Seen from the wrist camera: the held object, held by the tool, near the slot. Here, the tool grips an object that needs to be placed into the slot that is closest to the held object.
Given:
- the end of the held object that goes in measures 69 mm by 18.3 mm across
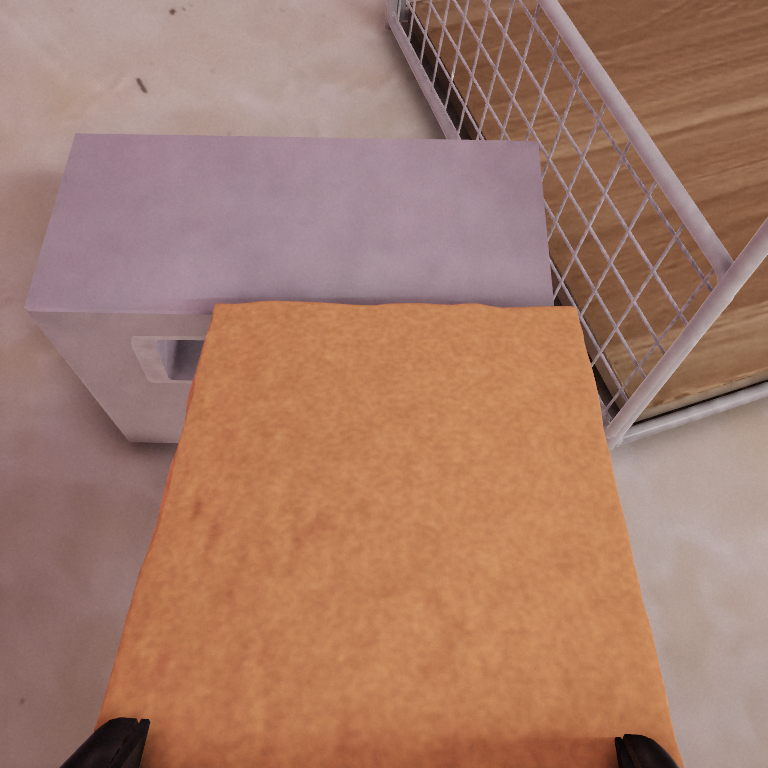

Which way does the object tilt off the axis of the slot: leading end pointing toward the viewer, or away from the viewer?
away
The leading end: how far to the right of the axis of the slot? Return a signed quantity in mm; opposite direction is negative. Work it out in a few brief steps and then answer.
Leading end at x=389, y=335, slot at x=310, y=363
Gap along the axis ≈ 9.4 mm
Pushed straight in, it lands at x=390, y=294
Its miss has a component of 75.2 px to the right
Scale that way ≈ 4.65 px/mm
Offset = 75.2 / 4.65 = 16.2 mm
Answer: 16.2
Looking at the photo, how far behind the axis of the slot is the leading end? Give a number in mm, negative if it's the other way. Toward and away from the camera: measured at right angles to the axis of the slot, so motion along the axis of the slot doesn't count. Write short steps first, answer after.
Leading end at x=389, y=335, slot at x=310, y=363
Gap along the axis ≈ 9.4 mm
Pushed straight in, it lands at x=390, y=294
Its miss has a component of 72.5 px toward the viewer
Scale that way ≈ 2.42 px/mm
Offset = 72.5 / 2.42 = 30.0 mm
Answer: -30.0
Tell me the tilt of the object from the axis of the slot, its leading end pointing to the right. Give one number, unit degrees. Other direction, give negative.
1
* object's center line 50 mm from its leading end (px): x=380, y=570
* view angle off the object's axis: 43 deg
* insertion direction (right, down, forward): [0.02, -0.89, 0.46]
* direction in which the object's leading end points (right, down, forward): [0.03, -0.73, 0.68]
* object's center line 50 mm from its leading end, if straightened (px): x=382, y=601
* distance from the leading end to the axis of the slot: 34.1 mm
